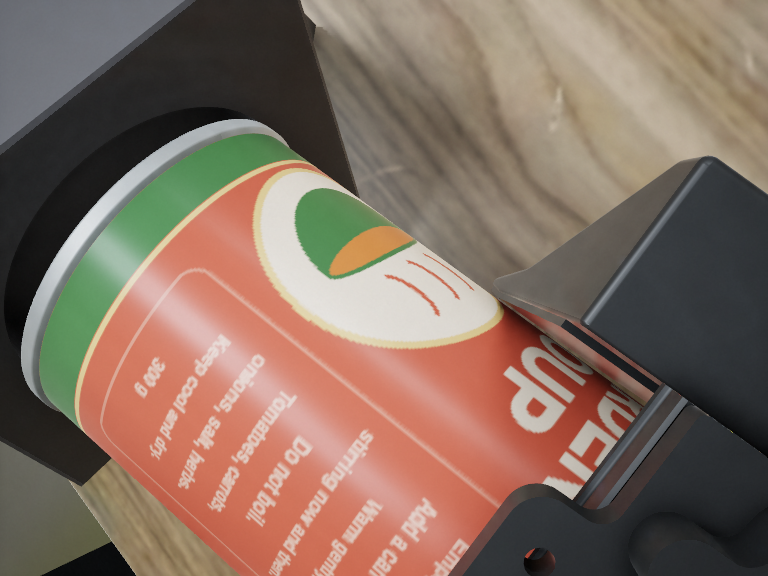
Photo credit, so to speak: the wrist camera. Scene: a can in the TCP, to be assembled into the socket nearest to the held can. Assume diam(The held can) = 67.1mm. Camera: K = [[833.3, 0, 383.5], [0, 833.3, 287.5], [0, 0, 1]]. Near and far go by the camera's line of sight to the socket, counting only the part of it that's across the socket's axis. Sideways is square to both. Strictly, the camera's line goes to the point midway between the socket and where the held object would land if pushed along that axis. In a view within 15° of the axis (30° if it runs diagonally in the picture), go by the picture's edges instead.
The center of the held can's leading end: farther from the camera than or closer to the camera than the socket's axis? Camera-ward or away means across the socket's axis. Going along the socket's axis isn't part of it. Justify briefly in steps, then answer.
Leading end at (168, 267), socket at (162, 255)
Gap along the axis ≈ 9.1 mm
Pushed straight in, it lands at (141, 242)
Its miss has a component of 24.2 px closer to the camera
Scale that way ≈ 3.13 px/mm
Offset = 24.2 / 3.13 = 7.7 mm
Final answer: closer

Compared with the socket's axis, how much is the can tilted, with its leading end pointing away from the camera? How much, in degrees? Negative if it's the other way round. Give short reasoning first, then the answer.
If it were straight, the can would be seen about 53° from end-on
It's seen about 63° from end-on
Its tail end leans 63 - 53 = 10° farther from the camera, so its leading end points closer to the camera
Final answer: -10
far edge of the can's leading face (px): (215, 312)
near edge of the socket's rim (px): (72, 170)
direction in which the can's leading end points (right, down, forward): [-0.77, -0.58, 0.25]
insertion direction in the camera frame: [-0.71, -0.57, 0.42]
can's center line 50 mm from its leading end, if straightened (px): (344, 431)
